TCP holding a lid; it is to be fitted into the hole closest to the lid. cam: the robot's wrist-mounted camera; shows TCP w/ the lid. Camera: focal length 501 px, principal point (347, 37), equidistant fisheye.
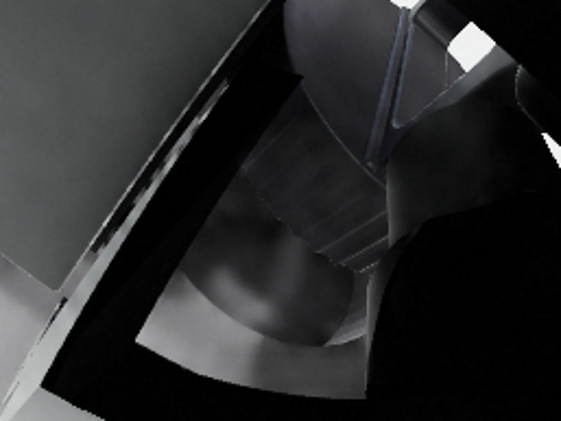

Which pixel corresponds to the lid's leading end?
(350, 145)
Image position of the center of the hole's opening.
(291, 194)
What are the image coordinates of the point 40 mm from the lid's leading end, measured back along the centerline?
(475, 35)
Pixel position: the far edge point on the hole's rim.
(357, 140)
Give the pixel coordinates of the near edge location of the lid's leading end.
(268, 210)
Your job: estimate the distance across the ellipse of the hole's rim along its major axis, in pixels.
310 px
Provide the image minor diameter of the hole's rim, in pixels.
217 px
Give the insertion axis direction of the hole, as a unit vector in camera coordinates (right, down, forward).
[-0.63, 0.64, 0.44]
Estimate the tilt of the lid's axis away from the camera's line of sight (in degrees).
56 degrees
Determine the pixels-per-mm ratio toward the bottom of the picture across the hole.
4.2
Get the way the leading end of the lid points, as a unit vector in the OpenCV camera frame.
[-0.62, 0.64, 0.44]
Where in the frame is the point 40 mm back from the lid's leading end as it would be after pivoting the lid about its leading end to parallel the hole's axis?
(476, 37)
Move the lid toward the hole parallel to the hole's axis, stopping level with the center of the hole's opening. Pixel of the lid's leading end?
(312, 175)
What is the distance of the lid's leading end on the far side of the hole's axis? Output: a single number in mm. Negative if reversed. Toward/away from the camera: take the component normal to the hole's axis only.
11
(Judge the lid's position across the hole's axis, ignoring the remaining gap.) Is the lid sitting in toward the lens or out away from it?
out
